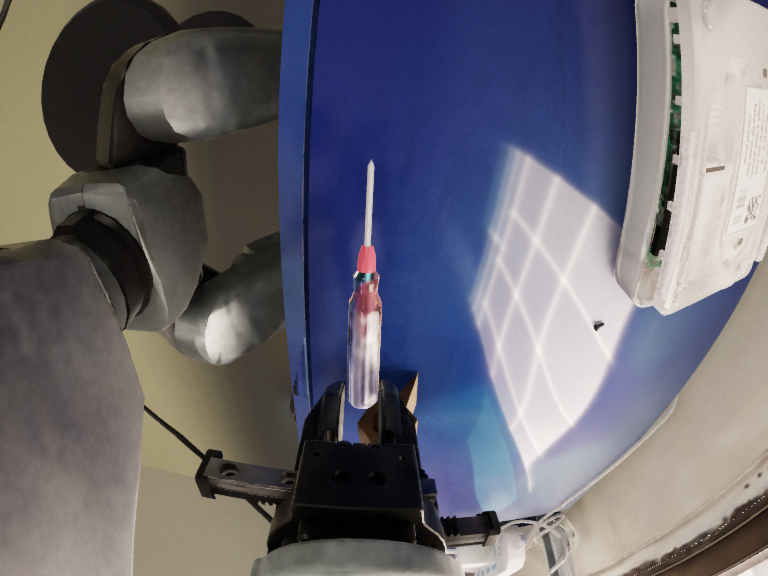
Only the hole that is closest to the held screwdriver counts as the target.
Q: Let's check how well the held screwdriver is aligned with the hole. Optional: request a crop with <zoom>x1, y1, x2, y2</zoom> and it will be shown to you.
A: <zoom>260, 250, 490, 480</zoom>
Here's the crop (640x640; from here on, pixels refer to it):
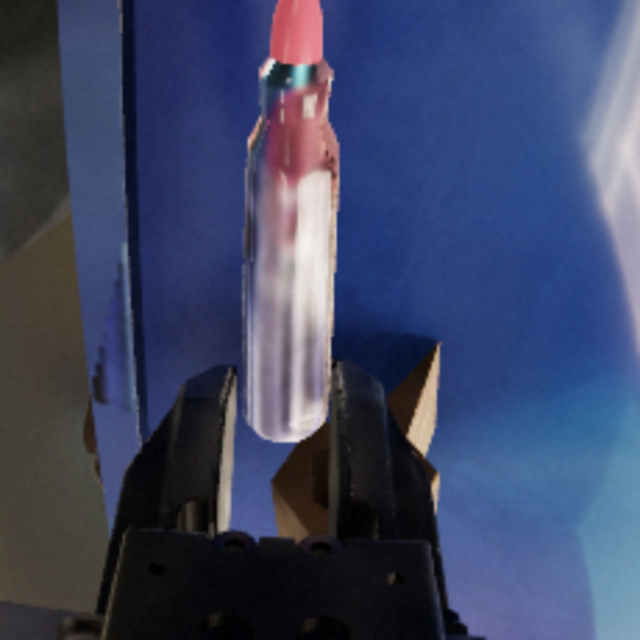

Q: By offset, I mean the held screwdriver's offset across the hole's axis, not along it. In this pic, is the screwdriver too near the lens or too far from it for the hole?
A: Too near

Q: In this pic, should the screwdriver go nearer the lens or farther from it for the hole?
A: Farther

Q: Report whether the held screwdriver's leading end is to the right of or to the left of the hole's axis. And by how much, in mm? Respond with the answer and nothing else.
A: 13.9 mm left

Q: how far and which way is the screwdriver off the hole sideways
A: 13.9 mm left

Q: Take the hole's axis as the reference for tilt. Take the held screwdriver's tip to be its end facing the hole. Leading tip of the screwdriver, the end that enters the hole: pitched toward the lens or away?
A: Toward the lens

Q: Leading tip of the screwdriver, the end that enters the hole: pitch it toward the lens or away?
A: Away
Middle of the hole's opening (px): (354, 476)
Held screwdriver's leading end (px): (284, 424)
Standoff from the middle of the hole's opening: 25.7 mm
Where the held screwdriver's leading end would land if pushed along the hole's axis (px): (292, 494)
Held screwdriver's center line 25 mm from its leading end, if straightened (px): (274, 342)
